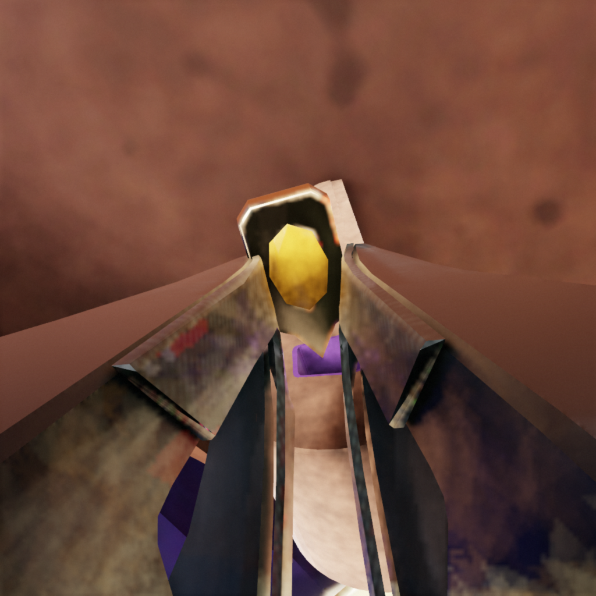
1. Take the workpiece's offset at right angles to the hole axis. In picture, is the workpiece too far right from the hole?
No
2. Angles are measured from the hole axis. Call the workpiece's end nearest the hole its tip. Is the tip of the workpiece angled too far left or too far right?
Too far left
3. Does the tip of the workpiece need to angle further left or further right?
Further right
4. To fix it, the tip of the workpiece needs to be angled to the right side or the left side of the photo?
It needs to be angled to the right side.
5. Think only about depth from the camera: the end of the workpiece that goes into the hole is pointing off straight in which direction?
Toward the camera
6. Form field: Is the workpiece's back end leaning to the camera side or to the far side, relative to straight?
The back end leans 3° to the far side.
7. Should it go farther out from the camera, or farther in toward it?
Farther out from the camera, 8.6 mm.
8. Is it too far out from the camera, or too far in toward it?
Too far in toward the camera, 8.6 mm.
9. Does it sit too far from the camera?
No.
